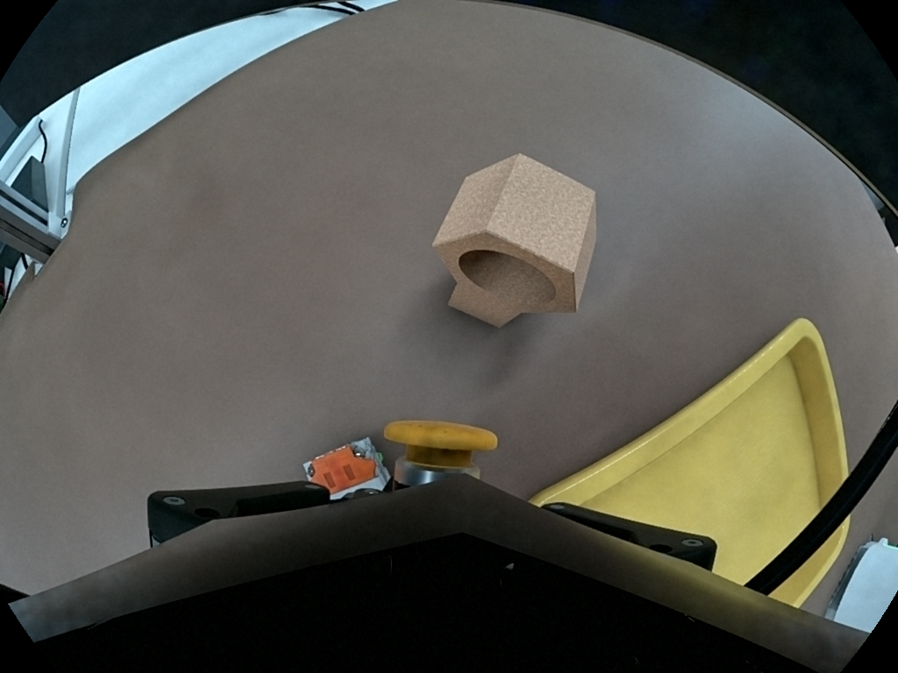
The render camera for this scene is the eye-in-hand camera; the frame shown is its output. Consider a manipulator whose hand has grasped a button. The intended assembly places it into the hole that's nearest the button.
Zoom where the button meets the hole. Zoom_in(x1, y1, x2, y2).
zoom_in(220, 40, 700, 520)
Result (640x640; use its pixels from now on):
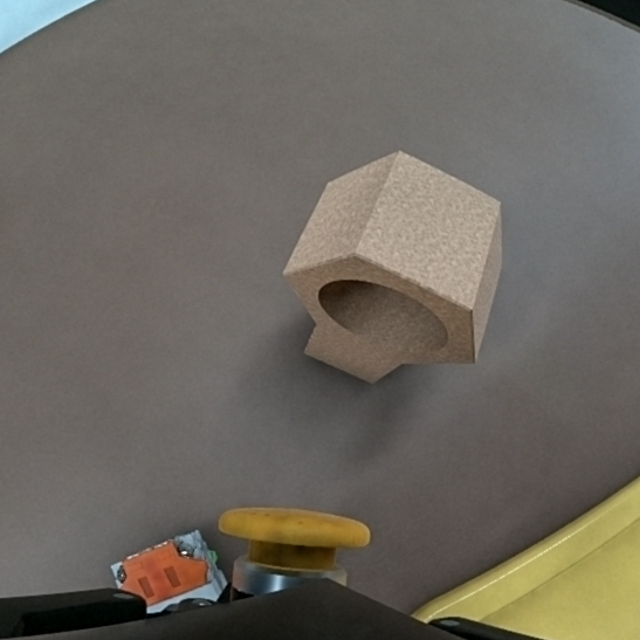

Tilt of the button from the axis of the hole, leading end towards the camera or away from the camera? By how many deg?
0.7° towards

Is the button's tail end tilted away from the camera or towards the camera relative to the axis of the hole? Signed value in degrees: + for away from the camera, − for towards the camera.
0.7

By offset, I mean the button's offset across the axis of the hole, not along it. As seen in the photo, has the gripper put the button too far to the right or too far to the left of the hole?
It has put it too far to the left.

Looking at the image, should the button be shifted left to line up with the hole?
No

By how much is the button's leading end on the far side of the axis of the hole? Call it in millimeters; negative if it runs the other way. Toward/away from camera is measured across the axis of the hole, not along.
-13.7

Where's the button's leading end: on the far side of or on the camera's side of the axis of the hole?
Camera's side

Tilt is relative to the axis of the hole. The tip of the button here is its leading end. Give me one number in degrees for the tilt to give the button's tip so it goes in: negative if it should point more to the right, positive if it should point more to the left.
-16.9°

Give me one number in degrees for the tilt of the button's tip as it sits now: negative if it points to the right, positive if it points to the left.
+16.9°

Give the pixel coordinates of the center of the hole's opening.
[382, 319]

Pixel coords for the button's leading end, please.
[296, 509]

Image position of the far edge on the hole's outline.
[372, 342]

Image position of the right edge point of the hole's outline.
[445, 345]

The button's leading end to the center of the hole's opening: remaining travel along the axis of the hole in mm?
64.6 mm

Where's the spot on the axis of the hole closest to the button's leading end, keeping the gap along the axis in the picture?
[305, 512]

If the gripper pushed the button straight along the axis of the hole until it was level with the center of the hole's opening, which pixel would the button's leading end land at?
[381, 298]
